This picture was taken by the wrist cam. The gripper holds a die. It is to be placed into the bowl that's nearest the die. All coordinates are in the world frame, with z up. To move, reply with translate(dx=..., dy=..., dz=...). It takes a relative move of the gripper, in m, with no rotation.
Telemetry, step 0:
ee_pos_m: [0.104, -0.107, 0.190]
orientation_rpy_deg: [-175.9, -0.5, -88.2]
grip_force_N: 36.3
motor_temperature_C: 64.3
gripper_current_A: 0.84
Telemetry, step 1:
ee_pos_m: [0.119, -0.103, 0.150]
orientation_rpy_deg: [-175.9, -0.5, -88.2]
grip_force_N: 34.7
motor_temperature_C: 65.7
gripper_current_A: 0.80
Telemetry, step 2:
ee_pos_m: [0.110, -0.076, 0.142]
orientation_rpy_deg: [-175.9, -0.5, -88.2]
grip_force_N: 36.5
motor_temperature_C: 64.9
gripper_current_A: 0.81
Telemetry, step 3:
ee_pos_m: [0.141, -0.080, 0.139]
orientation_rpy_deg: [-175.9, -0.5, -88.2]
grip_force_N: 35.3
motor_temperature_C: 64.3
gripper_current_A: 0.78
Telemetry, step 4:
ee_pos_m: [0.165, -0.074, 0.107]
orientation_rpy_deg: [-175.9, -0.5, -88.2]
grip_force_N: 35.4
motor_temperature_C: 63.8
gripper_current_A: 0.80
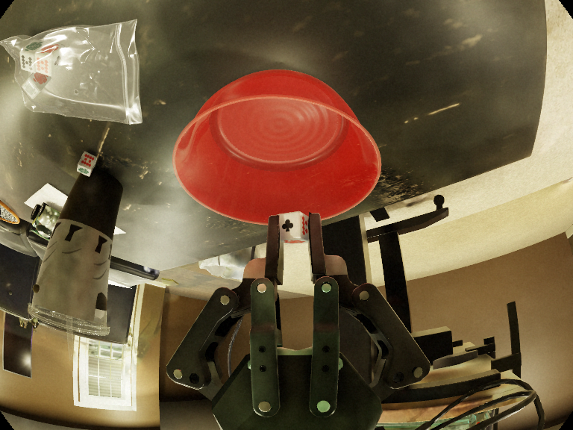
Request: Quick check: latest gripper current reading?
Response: 0.80 A

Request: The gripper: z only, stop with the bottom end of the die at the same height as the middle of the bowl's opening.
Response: translate(dx=0.000, dy=0.000, dz=-0.013)

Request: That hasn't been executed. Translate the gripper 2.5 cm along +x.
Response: translate(dx=0.025, dy=0.000, dz=0.000)
